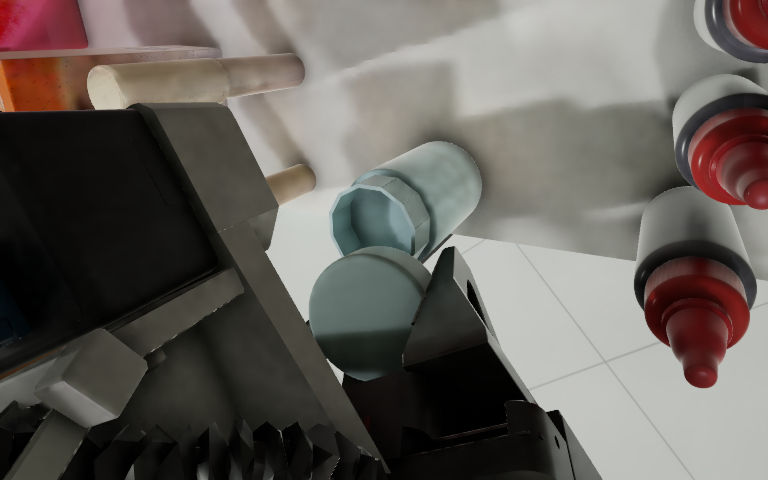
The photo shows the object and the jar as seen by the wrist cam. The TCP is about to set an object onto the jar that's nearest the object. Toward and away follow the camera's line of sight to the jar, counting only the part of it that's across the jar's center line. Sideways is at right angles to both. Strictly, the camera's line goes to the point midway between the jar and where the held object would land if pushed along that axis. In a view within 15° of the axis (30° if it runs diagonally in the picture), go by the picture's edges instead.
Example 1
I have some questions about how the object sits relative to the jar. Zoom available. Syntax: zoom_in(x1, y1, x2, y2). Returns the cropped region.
zoom_in(230, 110, 600, 480)
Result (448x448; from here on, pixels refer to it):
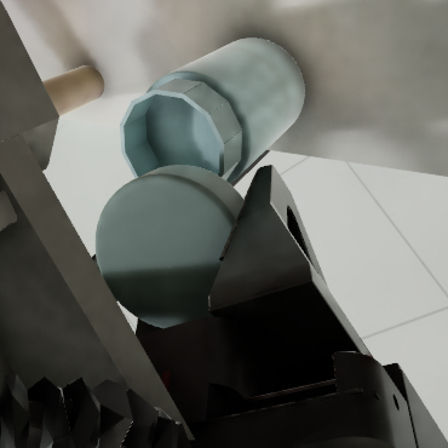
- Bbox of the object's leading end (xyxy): [119, 163, 259, 307]
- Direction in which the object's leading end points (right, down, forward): [0.34, -0.16, 0.93]
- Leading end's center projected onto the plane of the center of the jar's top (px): (207, 215)
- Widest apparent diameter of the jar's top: 121 px
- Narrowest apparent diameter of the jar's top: 96 px
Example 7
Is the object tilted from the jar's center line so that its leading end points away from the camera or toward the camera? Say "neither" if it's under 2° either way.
Away
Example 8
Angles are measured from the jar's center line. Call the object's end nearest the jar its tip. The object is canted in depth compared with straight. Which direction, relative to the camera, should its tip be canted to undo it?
Toward the camera
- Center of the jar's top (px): (169, 148)
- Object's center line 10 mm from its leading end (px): (173, 247)
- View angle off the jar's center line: 37°
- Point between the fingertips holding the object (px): (211, 204)
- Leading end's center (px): (186, 236)
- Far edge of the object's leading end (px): (135, 275)
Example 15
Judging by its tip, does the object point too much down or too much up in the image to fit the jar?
down
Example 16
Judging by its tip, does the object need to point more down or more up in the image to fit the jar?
up
